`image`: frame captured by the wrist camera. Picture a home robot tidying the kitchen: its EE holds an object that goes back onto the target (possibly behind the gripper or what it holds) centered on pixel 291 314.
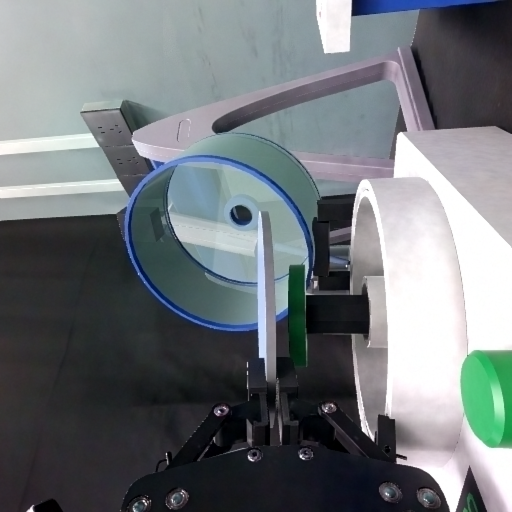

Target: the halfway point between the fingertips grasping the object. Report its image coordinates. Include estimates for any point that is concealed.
[269, 371]

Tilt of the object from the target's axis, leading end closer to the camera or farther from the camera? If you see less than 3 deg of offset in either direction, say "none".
farther

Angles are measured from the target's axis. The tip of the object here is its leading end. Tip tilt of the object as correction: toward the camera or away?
As correction, the tip should be tilted 9.3° toward the camera.

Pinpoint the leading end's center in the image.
[268, 314]

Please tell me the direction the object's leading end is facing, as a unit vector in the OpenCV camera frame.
[1.00, -0.01, 0.02]

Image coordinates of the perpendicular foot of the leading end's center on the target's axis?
[269, 314]

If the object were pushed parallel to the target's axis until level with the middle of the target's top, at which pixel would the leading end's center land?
[290, 314]

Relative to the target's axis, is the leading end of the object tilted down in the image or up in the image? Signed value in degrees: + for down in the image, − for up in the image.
-1.0

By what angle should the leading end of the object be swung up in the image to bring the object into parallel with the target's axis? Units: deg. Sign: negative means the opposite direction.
-1.0
